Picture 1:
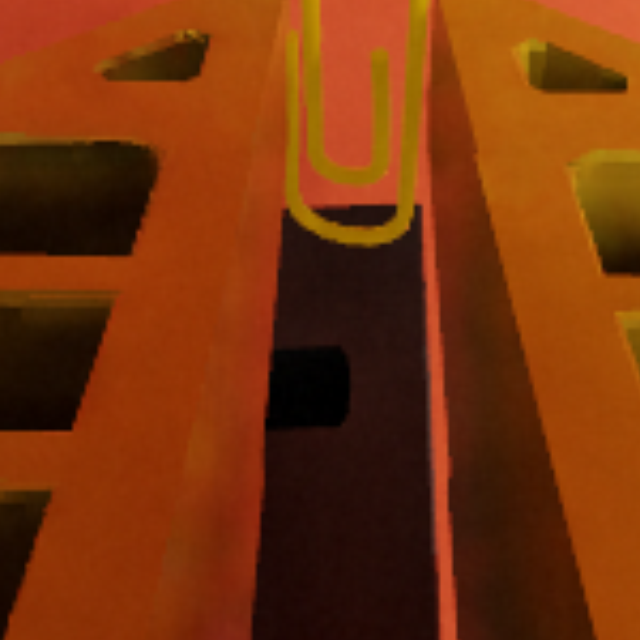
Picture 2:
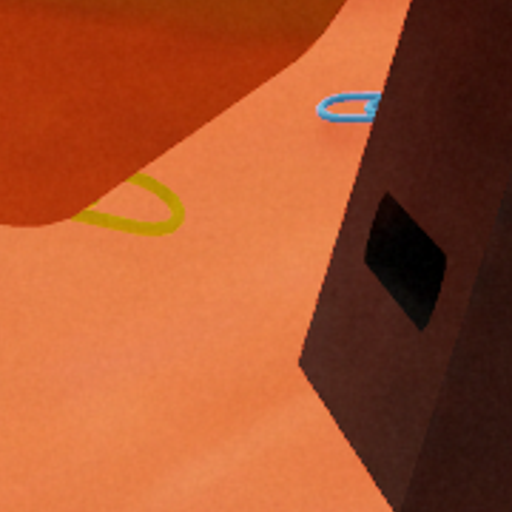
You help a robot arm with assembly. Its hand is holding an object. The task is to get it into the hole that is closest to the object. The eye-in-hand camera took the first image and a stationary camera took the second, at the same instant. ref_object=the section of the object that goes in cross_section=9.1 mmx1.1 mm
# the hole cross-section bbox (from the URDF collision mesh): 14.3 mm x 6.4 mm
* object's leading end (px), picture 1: [348, 240]
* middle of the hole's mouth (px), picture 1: [256, 388]
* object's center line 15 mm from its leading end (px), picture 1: [348, 109]
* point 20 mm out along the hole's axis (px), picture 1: [228, 238]
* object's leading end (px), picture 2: [184, 212]
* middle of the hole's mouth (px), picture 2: [403, 259]
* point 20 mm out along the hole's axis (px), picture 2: [166, 215]
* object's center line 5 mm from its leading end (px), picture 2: [126, 199]
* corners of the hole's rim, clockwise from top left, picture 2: [383, 186], [450, 260], [425, 338], [361, 258]
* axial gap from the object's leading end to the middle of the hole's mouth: 15.7 mm
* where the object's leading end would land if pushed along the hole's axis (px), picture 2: [361, 244]
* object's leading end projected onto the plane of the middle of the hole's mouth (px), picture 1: [360, 356]

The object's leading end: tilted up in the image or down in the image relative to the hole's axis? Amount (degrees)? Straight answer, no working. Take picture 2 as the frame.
2 degrees down

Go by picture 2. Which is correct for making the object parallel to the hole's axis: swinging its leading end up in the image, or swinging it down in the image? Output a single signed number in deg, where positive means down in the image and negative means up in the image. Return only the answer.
-2

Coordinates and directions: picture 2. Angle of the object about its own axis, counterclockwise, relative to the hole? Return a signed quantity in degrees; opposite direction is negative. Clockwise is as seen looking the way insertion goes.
-10

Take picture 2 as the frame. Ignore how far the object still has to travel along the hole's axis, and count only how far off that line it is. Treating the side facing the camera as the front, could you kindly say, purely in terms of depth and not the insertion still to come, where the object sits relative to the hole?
Behind it

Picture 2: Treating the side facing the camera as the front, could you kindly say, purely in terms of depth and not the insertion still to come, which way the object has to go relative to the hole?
Toward the front

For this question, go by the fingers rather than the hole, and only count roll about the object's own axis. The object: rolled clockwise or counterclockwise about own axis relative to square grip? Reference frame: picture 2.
clockwise

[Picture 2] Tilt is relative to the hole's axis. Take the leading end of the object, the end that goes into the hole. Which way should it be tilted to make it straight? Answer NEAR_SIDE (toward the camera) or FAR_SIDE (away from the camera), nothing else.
FAR_SIDE

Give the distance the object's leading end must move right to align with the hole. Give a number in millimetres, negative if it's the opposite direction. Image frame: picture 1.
-8.1

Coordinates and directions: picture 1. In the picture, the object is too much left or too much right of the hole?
Too much right
